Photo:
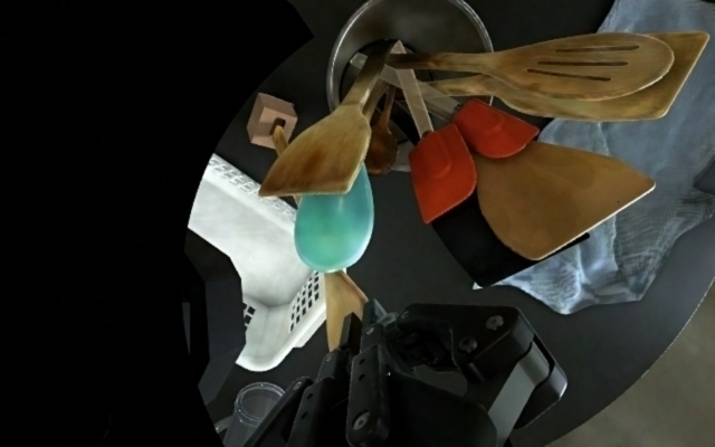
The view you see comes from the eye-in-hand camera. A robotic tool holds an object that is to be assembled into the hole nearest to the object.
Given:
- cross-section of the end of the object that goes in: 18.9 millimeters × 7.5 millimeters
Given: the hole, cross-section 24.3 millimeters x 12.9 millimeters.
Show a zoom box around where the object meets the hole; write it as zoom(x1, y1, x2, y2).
zoom(200, 80, 320, 200)
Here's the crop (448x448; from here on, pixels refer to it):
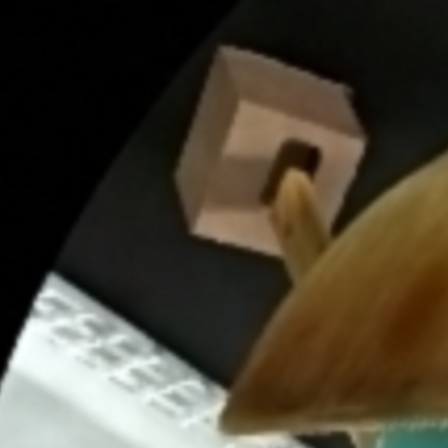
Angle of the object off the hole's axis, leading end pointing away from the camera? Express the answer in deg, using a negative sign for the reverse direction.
-1.2
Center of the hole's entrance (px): (290, 177)
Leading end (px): (286, 194)
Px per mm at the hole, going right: 3.4
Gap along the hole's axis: 4 mm
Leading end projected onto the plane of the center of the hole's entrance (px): (284, 187)
